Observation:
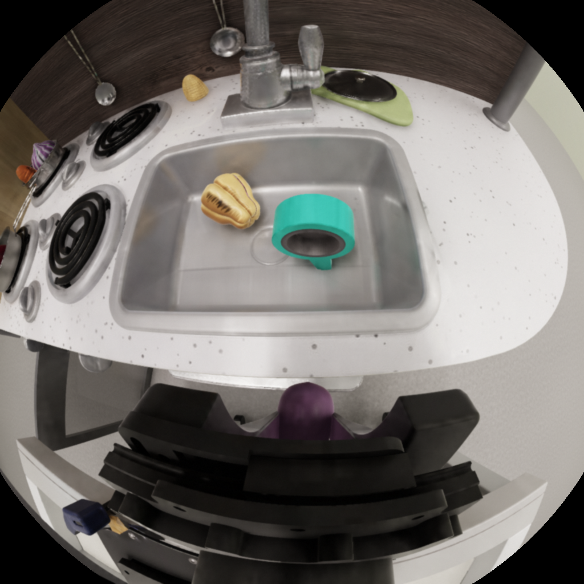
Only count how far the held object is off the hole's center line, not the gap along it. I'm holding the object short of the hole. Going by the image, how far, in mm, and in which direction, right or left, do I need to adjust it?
2 mm, left
